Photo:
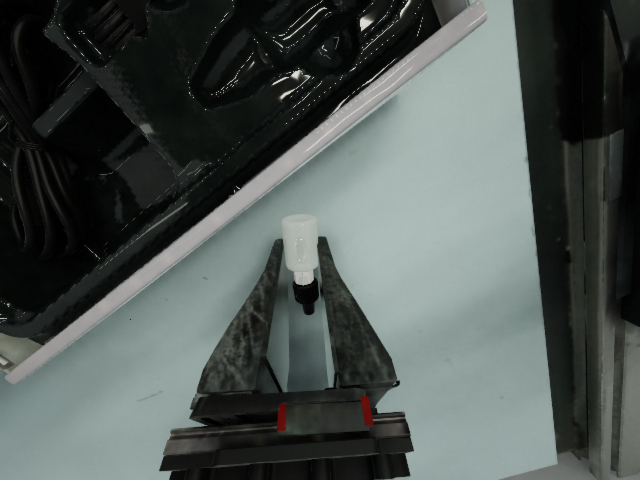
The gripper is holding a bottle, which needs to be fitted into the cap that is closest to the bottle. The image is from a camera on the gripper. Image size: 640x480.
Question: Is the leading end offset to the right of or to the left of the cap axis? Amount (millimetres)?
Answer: 0 mm
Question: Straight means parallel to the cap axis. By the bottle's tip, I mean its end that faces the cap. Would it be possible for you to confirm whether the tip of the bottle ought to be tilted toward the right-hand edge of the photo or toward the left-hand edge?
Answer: It ought to be tilted toward the right-hand edge.
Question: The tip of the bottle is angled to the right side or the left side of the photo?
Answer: It is angled to the left side.
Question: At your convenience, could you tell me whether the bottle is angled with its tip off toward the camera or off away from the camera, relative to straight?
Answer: Away
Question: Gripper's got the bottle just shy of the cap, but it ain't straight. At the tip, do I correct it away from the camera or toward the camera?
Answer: Toward
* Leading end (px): x=304, y=279
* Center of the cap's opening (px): x=304, y=281
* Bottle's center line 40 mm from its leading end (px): x=298, y=219
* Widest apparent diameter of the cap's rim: 22 px
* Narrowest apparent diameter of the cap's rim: 10 px
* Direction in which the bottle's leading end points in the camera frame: [0.05, 0.93, 0.37]
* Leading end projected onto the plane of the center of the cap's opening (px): x=304, y=281
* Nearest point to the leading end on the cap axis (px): x=304, y=279
